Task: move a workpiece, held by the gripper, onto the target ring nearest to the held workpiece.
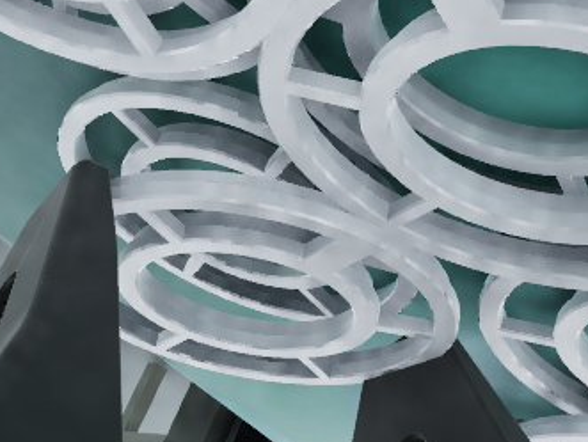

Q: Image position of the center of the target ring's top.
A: (231, 222)
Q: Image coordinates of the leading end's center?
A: (250, 273)
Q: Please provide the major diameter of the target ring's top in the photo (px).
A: 395
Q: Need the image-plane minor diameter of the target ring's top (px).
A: 174
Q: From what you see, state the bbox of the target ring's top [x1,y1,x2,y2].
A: [58, 94, 419, 326]
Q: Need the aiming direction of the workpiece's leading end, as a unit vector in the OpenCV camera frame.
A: [0.17, -0.82, 0.55]
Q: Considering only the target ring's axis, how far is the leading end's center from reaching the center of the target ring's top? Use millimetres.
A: 7.5 mm
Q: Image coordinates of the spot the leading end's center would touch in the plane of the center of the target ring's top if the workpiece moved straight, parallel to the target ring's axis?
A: (272, 225)
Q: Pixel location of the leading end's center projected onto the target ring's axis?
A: (208, 268)
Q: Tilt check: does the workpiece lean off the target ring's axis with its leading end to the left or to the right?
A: Left
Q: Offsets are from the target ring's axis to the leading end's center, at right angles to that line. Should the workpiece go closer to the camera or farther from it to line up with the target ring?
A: Farther
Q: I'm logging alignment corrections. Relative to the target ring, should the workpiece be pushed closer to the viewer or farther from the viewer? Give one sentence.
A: It should be pushed farther from the viewer.
